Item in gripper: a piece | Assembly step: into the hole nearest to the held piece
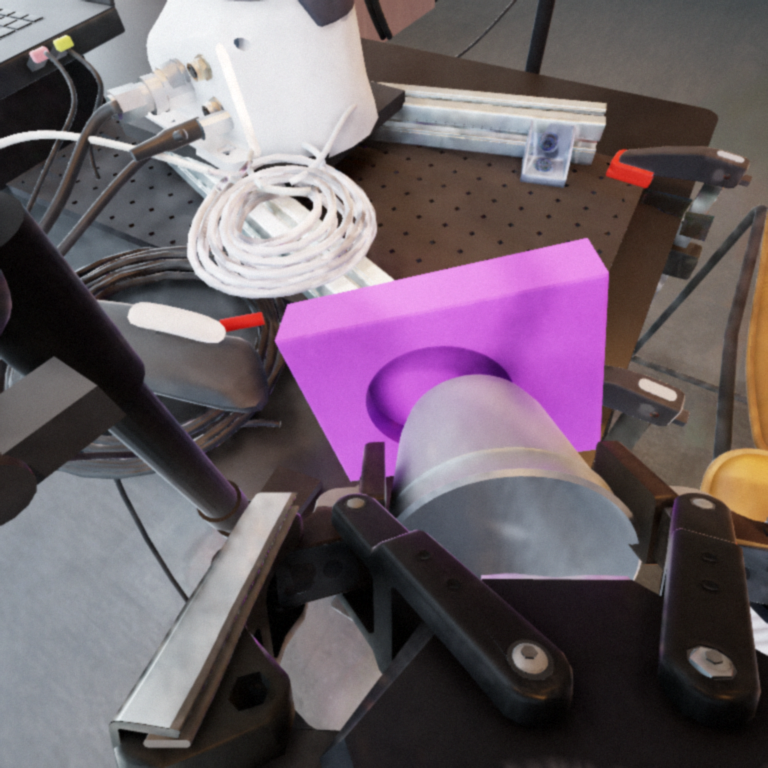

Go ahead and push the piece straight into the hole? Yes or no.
No. Tilt the piece's tail end 4° to the left and 13° away from the viewer, pivoting on its leading end. Move the piece 13 mm to the left and 6 mm toward the viewer. Then push it straight in.
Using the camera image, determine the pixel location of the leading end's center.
(471, 430)
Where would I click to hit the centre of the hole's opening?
(439, 404)
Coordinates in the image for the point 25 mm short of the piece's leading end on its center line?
(480, 468)
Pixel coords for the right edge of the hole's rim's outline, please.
(515, 397)
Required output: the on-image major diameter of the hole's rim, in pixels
150
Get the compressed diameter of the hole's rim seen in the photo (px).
104
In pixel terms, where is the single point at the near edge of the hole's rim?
(432, 346)
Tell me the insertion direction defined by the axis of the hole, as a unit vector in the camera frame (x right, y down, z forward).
[0.04, -0.68, 0.73]
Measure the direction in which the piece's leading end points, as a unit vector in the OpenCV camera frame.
[0.01, -0.50, 0.87]
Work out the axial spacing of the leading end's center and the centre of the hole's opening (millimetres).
12
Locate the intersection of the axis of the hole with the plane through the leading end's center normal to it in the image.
(440, 423)
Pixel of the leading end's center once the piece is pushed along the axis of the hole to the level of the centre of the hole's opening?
(468, 410)
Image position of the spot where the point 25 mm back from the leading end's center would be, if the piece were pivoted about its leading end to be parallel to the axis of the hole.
(477, 478)
